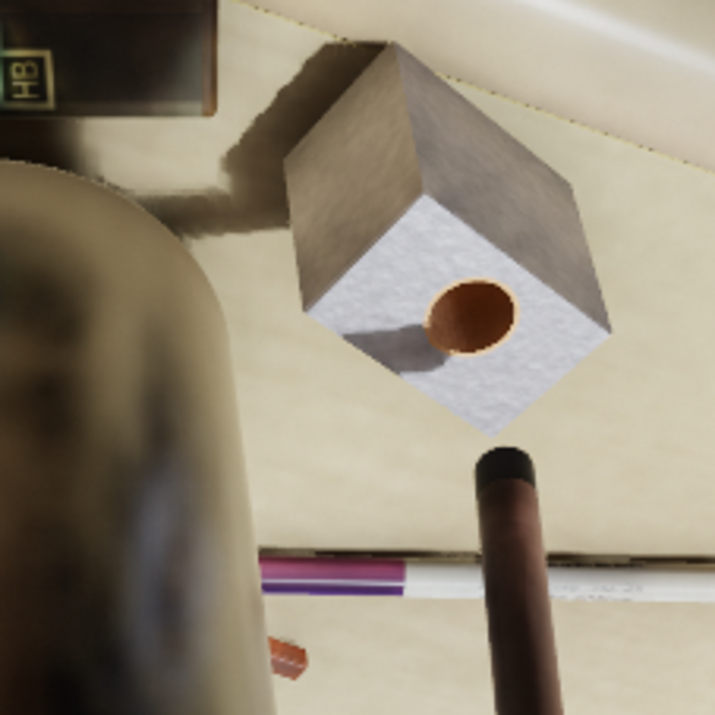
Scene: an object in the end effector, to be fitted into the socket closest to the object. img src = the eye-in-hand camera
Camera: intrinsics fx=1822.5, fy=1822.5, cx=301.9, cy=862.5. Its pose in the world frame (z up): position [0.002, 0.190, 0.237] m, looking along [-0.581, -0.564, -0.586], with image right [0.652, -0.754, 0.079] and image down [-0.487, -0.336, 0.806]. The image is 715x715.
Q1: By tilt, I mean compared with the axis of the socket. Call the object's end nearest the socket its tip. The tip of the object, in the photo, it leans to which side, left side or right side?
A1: right
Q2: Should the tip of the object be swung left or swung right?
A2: It should be swung left.
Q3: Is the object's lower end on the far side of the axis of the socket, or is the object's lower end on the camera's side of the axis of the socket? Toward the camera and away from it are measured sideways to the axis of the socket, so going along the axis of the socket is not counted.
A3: Far side
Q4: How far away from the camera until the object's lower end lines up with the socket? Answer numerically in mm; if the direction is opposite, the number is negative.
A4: -4.4
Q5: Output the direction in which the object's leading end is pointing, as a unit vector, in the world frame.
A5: [0.05, -0.05, -1.00]
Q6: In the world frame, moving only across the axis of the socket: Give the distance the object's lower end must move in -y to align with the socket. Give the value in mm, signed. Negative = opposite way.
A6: -3.6
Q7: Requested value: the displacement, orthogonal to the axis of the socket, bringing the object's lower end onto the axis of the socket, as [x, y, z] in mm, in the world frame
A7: [2.5, 3.6, 0.0]
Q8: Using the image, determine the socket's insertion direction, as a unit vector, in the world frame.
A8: [0.00, 0.00, -1.00]
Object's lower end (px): [503, 464]
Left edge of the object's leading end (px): [473, 470]
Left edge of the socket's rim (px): [429, 328]
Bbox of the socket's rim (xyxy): [429, 281, 514, 352]
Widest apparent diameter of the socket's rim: 87 px
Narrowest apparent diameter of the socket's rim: 69 px
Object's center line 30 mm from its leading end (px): [521, 637]
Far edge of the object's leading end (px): [508, 486]
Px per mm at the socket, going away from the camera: 6.0
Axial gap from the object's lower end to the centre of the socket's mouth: 24.6 mm
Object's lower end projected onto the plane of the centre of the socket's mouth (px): [477, 343]
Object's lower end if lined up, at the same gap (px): [497, 439]
